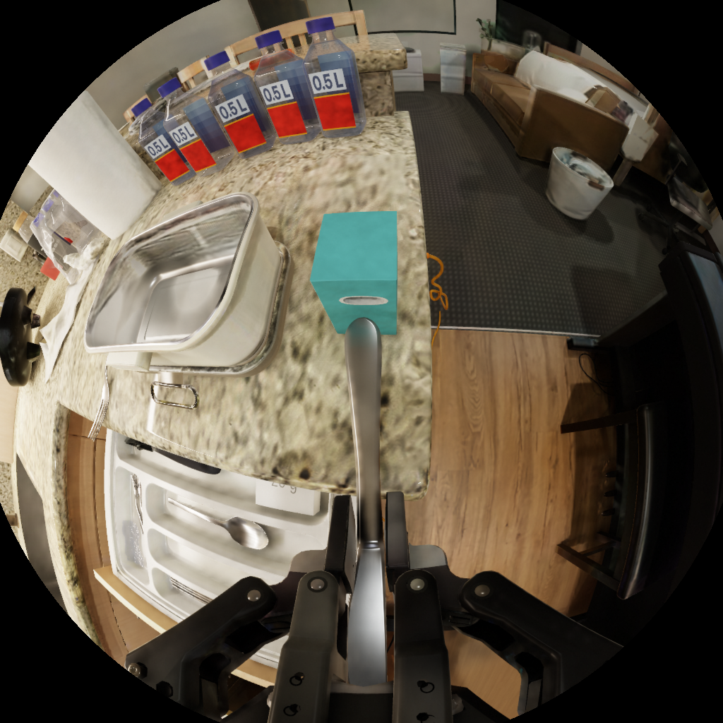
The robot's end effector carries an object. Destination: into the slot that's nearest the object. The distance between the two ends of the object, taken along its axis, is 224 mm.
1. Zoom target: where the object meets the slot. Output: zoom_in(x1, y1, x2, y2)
zoom_in(280, 250, 490, 460)
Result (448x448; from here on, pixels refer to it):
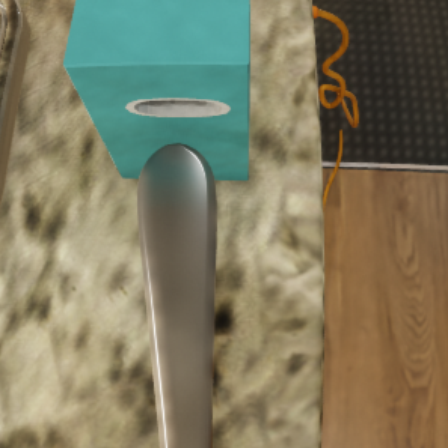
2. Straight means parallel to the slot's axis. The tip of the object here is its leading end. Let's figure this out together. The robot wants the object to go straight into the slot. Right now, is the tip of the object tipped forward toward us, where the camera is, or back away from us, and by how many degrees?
Back away from us, 9 degrees.
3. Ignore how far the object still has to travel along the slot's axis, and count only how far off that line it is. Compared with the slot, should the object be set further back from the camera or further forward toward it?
Further forward
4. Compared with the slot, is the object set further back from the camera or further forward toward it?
Further back
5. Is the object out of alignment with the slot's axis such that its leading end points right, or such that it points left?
left
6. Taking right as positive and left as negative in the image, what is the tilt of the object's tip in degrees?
-5°
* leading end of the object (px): [174, 144]
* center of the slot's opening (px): [177, 108]
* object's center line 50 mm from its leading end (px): [180, 338]
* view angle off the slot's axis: 61°
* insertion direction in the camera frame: [0.07, -0.96, 0.28]
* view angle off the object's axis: 56°
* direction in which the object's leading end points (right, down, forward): [-0.02, -0.91, 0.42]
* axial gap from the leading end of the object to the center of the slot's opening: 5.8 mm
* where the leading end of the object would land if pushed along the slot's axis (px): [176, 124]
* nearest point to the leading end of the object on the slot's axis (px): [175, 129]
